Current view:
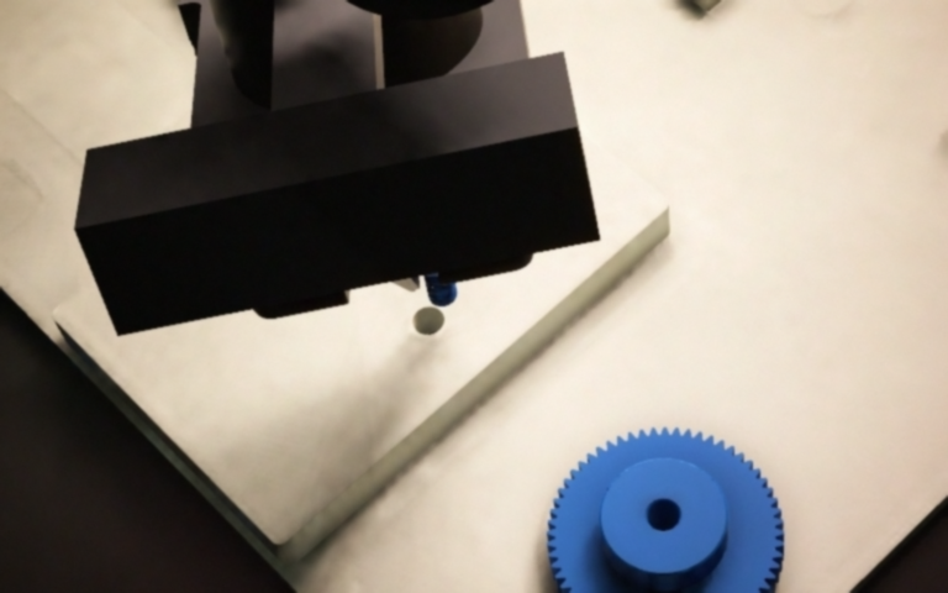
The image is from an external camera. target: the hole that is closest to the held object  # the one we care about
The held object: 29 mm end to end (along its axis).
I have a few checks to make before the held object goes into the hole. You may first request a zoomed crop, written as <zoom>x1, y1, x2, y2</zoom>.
<zoom>380, 250, 510, 380</zoom>
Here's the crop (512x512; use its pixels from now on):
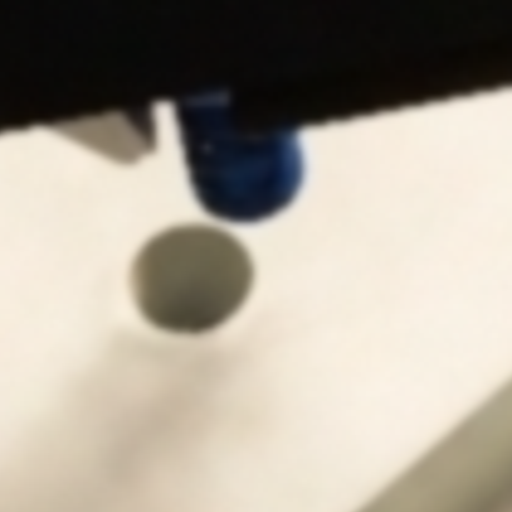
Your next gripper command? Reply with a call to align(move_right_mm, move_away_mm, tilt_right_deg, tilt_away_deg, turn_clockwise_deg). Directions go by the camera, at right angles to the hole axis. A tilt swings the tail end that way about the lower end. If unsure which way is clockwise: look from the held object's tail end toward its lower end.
align(-5.8, -0.3, -1, 2, 0)
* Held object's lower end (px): (248, 176)
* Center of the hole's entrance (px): (190, 277)
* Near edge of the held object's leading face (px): (261, 224)
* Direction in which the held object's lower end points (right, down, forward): [0.10, 0.49, 0.86]
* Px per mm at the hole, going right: 14.0
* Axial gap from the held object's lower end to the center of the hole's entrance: 11 mm
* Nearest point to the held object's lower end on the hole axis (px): (169, 200)
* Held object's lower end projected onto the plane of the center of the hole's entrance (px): (268, 253)
